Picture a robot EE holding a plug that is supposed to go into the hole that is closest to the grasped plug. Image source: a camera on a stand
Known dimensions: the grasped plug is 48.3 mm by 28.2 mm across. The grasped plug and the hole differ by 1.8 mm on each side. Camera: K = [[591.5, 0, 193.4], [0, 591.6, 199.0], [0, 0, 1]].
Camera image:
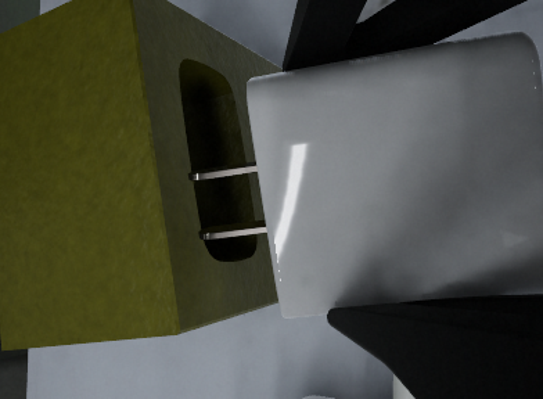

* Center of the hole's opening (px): [220, 161]
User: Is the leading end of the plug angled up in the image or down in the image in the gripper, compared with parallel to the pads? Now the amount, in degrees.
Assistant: 0°
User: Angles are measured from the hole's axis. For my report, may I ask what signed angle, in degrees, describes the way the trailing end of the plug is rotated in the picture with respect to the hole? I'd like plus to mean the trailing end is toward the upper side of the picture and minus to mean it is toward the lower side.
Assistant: -5°
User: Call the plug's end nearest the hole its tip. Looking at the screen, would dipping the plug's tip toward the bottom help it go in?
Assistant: Yes
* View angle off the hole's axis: 64°
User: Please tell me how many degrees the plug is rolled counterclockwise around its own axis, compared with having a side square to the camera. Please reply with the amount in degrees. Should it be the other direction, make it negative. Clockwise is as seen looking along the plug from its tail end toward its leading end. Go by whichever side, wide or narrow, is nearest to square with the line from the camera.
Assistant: +10
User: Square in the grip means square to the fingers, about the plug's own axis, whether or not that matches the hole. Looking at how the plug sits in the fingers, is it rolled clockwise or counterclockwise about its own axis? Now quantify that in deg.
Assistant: 21° counterclockwise
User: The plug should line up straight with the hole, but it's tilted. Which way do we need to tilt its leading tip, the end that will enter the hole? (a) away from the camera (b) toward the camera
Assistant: a
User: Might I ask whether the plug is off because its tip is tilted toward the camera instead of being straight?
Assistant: Yes
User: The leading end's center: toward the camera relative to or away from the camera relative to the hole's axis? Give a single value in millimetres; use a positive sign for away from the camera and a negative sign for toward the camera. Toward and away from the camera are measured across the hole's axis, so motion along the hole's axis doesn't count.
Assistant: -27
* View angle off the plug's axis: 77°
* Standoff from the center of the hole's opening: 5 mm
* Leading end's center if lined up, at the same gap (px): [237, 156]
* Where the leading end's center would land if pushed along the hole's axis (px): [175, 209]
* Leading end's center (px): [194, 205]
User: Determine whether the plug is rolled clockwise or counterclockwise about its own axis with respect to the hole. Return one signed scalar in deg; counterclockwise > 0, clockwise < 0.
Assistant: +16
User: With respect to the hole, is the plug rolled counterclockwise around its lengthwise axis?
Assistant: Yes
